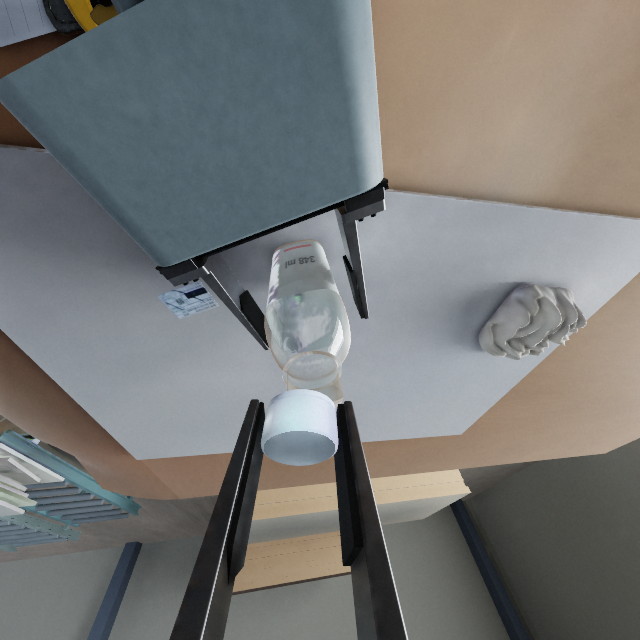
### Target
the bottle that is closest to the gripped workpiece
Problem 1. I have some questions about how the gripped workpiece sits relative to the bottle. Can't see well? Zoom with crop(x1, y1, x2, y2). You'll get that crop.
crop(230, 330, 380, 480)
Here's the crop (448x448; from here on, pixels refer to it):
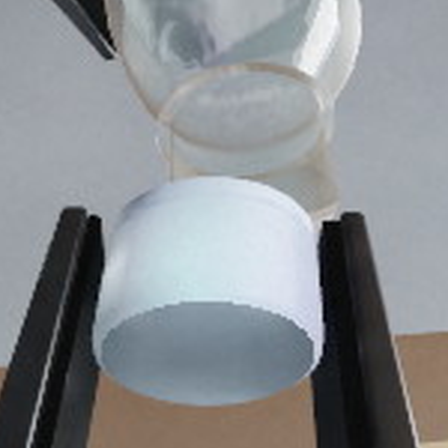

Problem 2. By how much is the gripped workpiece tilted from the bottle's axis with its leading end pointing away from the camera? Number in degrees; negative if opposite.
+4

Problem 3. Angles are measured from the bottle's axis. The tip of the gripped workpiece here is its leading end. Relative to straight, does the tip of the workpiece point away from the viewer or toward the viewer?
away

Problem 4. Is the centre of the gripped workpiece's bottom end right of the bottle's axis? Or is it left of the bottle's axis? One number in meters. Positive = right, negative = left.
-0.0083

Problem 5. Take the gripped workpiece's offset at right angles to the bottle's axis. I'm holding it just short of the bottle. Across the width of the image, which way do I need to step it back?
To the right.

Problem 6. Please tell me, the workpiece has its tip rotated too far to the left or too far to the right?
Too far to the right.

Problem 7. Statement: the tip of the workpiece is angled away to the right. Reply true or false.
true
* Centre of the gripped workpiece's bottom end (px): (214, 241)
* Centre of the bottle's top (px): (256, 211)
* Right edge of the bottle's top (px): (339, 201)
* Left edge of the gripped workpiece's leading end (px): (113, 244)
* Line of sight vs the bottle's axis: 59 degrees

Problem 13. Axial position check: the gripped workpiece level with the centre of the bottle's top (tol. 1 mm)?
No
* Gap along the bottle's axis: 0.0057 m
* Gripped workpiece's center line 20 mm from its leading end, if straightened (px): (220, 357)
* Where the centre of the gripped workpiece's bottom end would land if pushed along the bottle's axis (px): (212, 213)
